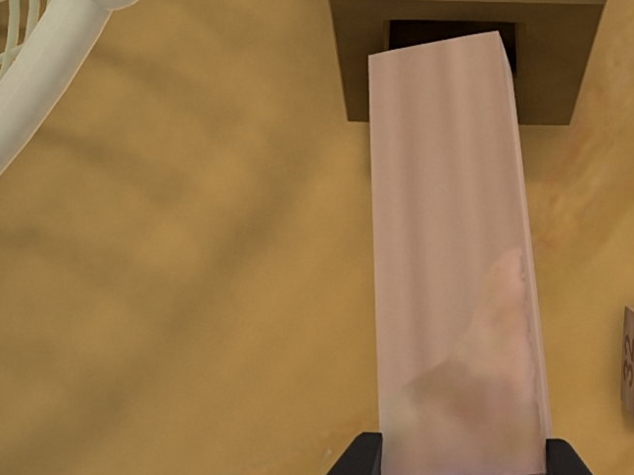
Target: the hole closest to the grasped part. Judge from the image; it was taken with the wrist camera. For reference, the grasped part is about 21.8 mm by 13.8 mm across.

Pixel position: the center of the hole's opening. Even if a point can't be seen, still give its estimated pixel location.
(453, 50)

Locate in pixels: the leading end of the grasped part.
(442, 63)

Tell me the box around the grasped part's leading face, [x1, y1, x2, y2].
[367, 28, 512, 94]

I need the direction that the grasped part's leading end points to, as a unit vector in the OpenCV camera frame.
[-0.07, -0.92, 0.40]

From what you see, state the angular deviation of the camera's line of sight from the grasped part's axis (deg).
57 degrees

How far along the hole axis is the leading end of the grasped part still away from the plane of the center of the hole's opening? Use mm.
3 mm

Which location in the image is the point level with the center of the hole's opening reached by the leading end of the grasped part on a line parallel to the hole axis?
(442, 50)

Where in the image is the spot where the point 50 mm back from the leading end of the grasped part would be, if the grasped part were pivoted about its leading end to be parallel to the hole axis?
(439, 357)

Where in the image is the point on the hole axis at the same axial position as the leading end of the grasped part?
(453, 63)

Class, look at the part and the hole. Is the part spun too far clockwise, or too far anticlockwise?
anticlockwise

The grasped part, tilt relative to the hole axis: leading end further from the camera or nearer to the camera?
Nearer

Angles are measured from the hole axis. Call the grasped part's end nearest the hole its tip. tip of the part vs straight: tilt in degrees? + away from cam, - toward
-5°

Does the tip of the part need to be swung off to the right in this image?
Yes.

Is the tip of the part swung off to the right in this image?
No.

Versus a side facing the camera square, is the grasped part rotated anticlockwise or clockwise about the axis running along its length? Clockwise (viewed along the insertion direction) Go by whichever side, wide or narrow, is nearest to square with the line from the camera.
Anticlockwise

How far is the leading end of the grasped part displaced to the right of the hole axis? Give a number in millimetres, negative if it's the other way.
-2

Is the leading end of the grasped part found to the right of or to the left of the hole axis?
Left
